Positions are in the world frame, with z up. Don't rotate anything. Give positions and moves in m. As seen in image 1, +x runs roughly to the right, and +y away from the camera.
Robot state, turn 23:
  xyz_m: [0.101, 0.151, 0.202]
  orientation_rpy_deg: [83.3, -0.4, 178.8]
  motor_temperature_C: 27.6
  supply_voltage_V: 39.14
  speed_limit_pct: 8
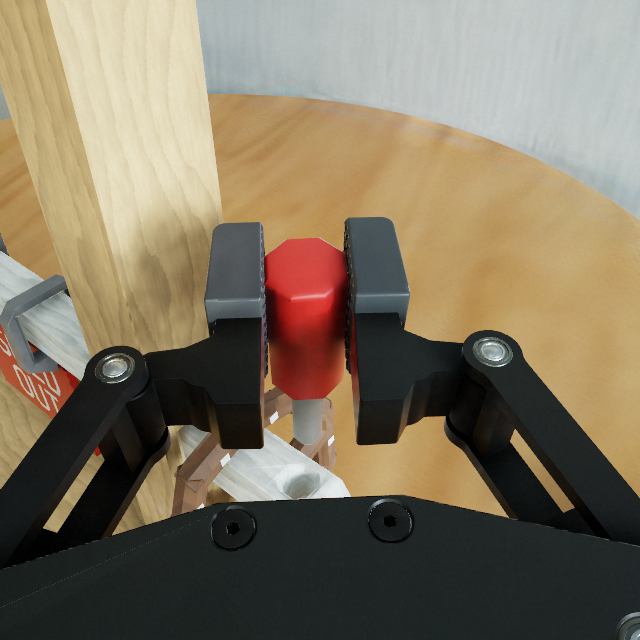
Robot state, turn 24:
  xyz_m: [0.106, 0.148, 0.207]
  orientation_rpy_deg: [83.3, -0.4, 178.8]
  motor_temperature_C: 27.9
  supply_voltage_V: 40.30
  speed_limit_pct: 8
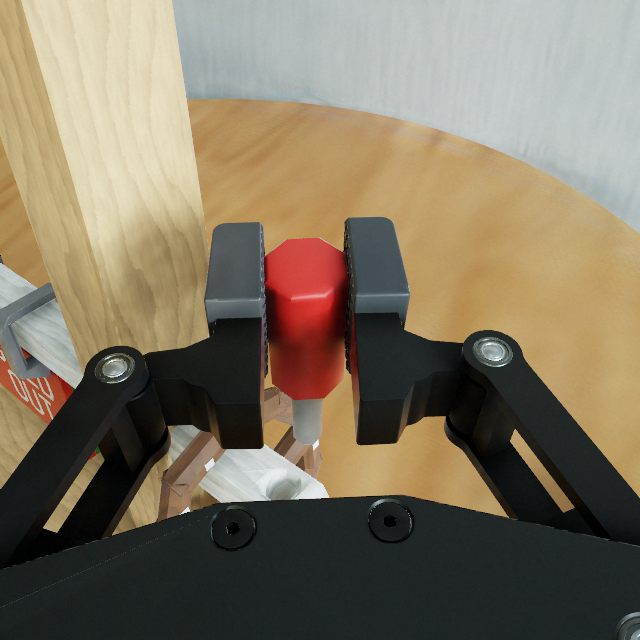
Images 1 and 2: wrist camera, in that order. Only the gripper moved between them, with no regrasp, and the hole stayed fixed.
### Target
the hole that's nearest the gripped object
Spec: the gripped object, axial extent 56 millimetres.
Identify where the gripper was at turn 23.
[0.101, 0.151, 0.202]

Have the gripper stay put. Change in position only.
[0.000, 0.000, 0.000]
